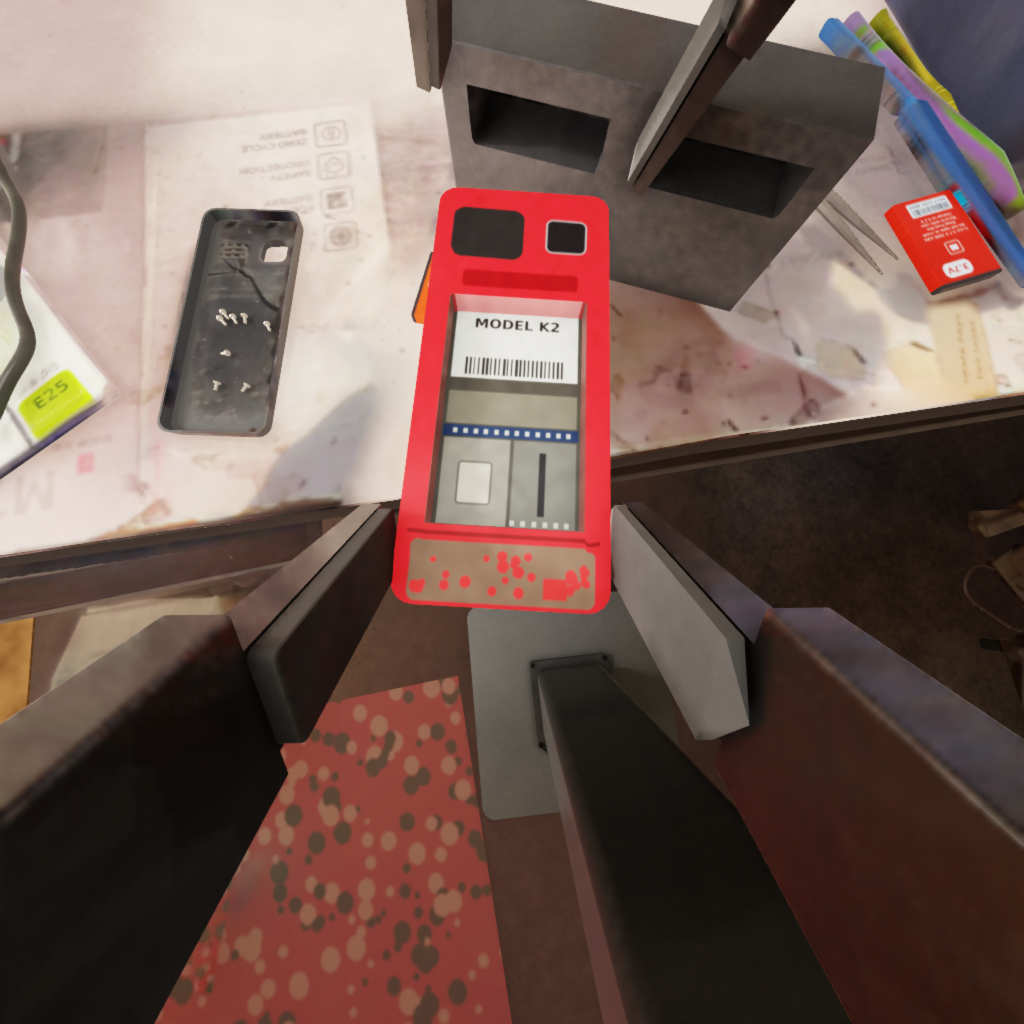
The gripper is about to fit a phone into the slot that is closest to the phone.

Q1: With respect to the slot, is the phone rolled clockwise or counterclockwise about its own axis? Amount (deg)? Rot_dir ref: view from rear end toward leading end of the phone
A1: 0°

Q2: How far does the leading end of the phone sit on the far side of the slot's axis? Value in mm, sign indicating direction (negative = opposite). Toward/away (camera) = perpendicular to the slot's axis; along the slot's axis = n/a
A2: -18.3

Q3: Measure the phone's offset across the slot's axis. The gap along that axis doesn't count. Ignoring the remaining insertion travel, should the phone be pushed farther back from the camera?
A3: Yes.

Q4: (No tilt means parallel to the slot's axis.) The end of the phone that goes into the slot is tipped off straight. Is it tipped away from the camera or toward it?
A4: away

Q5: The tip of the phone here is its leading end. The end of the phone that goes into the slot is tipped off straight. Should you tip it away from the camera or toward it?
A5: toward

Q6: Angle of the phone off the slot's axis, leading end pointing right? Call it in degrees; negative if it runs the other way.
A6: -12
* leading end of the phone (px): (524, 215)
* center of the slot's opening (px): (535, 131)
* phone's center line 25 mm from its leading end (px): (519, 284)
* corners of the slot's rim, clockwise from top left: (466, 84), (609, 118), (597, 174), (471, 143)
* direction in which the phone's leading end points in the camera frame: [0.06, -0.97, 0.22]
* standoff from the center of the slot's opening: 54.2 mm
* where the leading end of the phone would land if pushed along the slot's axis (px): (572, 80)
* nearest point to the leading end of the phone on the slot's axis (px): (491, 252)
